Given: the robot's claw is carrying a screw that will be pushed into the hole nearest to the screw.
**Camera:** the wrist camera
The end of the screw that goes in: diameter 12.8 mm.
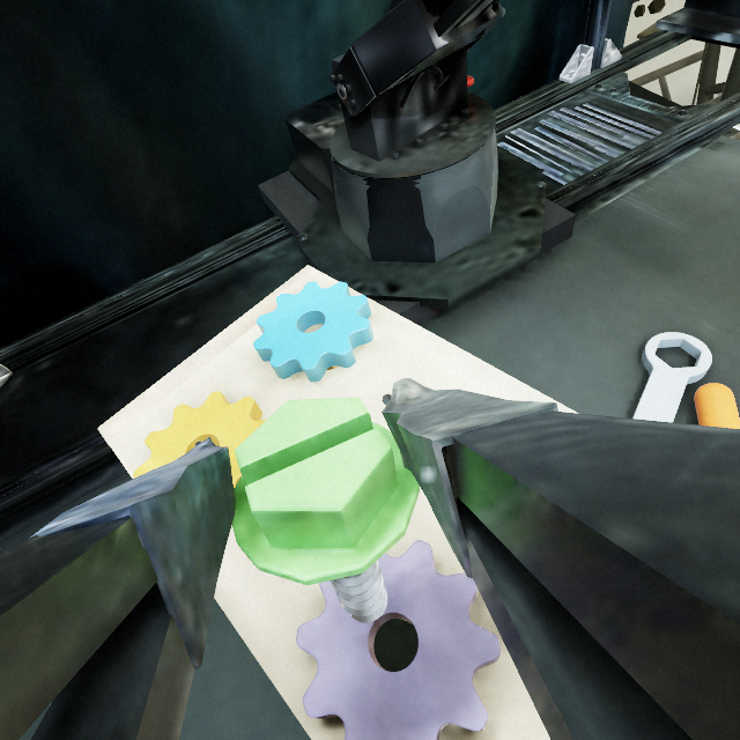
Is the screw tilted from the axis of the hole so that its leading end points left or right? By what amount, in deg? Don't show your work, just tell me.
left, 3°
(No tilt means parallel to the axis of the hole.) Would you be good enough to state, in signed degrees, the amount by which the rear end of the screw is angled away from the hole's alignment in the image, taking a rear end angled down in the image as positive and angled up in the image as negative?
-12°
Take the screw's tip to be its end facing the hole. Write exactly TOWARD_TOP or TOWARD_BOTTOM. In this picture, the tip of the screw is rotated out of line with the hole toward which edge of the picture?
TOWARD_BOTTOM
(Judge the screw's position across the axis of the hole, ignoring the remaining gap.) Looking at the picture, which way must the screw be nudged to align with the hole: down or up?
Down
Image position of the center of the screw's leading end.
(366, 600)
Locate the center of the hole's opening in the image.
(392, 641)
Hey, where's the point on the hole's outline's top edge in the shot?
(391, 612)
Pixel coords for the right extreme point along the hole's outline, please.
(418, 640)
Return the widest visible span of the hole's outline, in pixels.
59 px
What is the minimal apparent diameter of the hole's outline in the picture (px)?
50 px
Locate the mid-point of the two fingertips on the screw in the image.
(312, 428)
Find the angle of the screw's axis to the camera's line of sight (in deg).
24°
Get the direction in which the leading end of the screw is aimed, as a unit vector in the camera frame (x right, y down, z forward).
[0.14, 0.75, 0.64]
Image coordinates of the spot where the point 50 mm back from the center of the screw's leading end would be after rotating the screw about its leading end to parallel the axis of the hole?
(305, 536)
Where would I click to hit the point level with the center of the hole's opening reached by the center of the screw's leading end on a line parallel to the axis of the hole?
(376, 610)
